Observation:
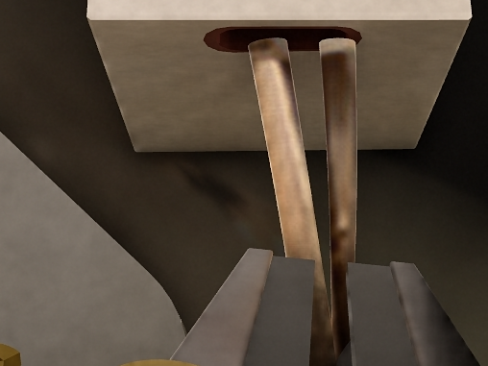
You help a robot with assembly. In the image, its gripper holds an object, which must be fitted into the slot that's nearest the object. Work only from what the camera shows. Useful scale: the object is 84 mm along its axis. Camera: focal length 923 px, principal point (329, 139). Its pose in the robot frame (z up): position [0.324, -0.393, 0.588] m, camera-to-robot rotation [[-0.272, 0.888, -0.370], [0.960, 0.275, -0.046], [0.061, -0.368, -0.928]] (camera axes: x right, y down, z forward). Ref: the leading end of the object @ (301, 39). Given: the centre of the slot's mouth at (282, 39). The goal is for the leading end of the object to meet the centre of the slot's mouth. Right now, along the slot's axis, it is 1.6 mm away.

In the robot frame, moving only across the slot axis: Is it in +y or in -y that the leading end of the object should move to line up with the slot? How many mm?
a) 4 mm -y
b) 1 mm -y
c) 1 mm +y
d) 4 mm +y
a

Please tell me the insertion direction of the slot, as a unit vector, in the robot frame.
[-0.95, -0.31, 0.00]
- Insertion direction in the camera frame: [-0.04, -0.93, 0.37]

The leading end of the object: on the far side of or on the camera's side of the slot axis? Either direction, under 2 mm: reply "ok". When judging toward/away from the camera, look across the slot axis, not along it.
Camera's side

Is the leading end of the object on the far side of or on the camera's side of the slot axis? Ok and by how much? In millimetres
3 mm to the camera's side

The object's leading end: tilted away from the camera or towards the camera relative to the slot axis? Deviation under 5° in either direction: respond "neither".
neither

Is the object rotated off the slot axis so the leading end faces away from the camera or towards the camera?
Away

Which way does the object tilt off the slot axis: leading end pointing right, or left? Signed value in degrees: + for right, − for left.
-4

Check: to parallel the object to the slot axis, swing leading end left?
No
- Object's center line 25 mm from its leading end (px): (313, 151)

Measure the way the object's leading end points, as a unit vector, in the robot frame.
[-0.93, -0.37, -0.04]
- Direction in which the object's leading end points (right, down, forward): [-0.10, -0.91, 0.40]
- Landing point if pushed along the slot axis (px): (301, 33)
